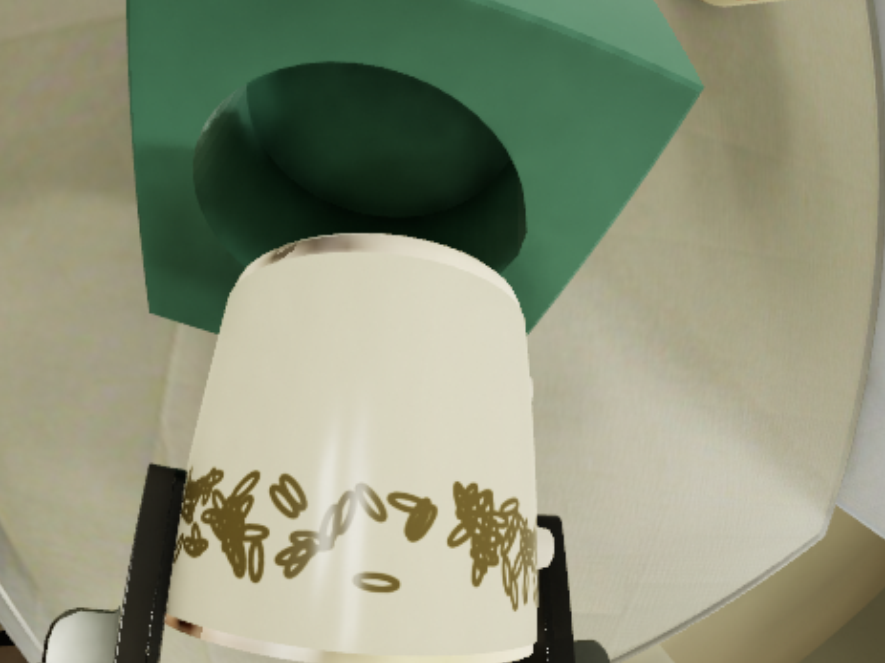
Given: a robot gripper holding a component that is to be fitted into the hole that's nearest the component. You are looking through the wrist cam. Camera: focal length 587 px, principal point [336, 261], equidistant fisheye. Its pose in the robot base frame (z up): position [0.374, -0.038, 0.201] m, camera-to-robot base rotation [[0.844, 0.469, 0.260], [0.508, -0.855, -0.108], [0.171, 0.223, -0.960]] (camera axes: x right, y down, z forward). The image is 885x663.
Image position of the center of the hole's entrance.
[354, 213]

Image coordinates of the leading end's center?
[377, 304]

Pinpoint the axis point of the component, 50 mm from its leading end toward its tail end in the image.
[355, 546]

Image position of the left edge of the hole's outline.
[192, 177]

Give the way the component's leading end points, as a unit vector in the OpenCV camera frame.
[0.10, -0.86, 0.51]

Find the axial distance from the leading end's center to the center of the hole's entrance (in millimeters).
6.1 mm

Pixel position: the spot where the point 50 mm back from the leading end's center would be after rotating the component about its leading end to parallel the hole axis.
[326, 533]

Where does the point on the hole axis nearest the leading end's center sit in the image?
[348, 235]

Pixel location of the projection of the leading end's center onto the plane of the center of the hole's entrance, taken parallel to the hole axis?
[381, 283]

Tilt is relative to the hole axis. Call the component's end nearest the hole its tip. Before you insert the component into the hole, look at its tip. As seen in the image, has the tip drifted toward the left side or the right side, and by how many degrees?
The left side, 7.0 degrees

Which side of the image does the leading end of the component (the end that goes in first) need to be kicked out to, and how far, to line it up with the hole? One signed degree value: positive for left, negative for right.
-7.0°

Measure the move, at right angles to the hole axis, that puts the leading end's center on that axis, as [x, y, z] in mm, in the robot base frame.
[-15.5, 10.3, 9.1]

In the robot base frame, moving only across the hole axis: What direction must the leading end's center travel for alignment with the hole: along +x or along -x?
-x

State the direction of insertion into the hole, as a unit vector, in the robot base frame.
[0.00, 0.66, -0.75]

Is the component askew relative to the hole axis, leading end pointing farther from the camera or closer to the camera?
Closer

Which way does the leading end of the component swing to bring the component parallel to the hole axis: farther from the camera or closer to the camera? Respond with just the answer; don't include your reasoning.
Farther

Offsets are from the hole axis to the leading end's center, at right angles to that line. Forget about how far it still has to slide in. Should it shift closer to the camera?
Yes

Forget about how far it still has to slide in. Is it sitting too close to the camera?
No

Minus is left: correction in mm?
-8.7 mm

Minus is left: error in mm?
8.7 mm
